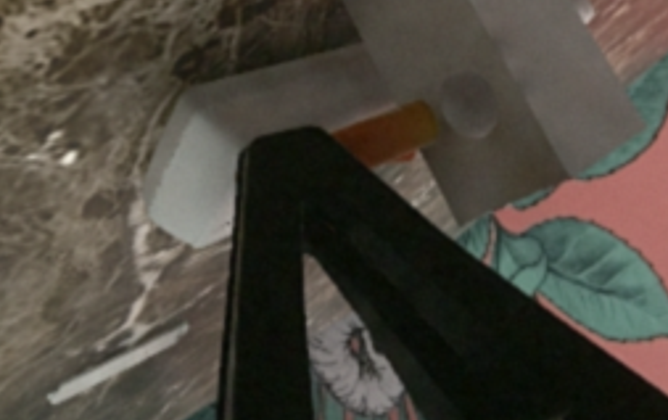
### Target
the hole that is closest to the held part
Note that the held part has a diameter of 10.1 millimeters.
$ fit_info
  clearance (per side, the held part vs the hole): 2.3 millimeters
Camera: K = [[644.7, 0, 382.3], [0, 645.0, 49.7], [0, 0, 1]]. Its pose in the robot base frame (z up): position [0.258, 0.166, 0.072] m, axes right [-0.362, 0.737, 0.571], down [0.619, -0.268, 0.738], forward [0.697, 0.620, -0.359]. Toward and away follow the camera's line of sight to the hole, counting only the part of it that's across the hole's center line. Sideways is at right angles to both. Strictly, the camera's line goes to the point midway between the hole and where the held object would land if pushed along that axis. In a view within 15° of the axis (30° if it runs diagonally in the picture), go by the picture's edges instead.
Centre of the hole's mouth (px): (467, 103)
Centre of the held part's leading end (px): (429, 119)
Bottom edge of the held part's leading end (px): (437, 140)
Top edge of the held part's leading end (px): (420, 97)
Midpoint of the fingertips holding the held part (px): (281, 162)
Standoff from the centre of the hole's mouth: 1.7 mm
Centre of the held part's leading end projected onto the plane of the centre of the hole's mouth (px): (433, 117)
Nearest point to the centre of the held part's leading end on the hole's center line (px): (463, 105)

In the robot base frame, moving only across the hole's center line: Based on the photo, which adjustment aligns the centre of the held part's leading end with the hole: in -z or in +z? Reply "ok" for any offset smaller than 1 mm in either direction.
+z

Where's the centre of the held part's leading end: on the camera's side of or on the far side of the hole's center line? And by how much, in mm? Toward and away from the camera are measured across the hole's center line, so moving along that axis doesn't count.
10.3 mm to the far side

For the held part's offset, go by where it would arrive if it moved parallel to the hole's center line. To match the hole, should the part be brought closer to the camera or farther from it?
Closer

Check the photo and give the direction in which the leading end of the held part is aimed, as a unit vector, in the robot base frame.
[-0.09, 0.99, 0.08]

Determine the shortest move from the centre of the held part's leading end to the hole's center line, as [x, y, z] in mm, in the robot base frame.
[-9.5, 1.3, 3.7]

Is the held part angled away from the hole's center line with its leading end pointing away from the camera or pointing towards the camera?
Towards

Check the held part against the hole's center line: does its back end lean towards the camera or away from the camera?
Away

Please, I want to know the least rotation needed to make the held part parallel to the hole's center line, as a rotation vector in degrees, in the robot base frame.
[-5, 1, -13]
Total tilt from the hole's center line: 14°
